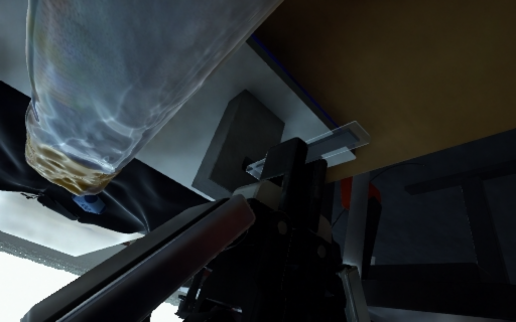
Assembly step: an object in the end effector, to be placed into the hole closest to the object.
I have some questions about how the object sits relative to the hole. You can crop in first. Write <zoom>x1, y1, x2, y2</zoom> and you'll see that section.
<zoom>190, 110, 300, 220</zoom>
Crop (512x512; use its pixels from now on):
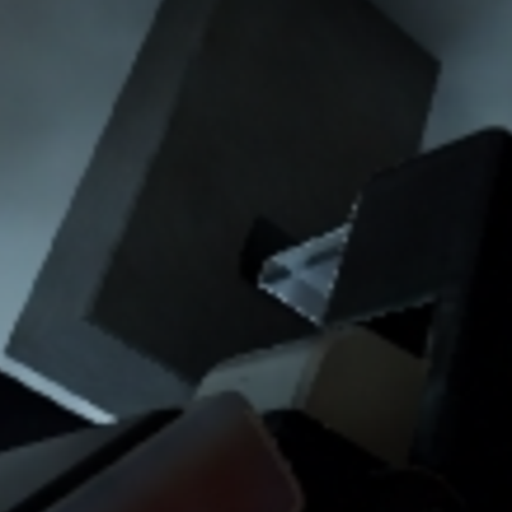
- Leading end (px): [293, 294]
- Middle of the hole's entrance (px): [296, 277]
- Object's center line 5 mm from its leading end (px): [319, 284]
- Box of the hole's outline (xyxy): [234, 211, 352, 342]
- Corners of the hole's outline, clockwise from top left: [256, 211], [352, 280], [335, 342], [234, 273]
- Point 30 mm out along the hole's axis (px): [471, 207]
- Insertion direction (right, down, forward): [-0.65, 0.28, 0.70]
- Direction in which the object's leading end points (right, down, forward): [-0.65, 0.27, 0.71]
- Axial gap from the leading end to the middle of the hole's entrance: 0.8 mm
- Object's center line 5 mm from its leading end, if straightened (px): [319, 284]
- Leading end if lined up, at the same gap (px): [300, 275]
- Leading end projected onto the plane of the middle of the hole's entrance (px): [289, 296]
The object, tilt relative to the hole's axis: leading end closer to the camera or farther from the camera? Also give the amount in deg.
Farther, 0.7 degrees
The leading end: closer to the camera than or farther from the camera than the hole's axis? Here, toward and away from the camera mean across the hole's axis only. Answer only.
Closer
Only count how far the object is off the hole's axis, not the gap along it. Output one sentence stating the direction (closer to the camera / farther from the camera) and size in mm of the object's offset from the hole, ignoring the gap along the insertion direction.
The object is 2.4 mm closer to the camera.
